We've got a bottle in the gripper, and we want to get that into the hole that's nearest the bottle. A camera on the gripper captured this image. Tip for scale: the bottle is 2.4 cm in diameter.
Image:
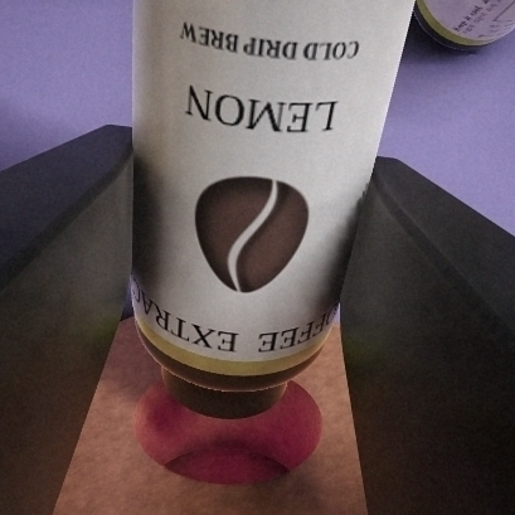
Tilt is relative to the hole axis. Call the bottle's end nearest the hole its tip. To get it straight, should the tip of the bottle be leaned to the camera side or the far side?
Lean it 9° to the camera side.
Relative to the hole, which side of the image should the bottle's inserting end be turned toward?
Right
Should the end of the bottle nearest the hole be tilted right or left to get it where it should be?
right
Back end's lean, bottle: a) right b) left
a
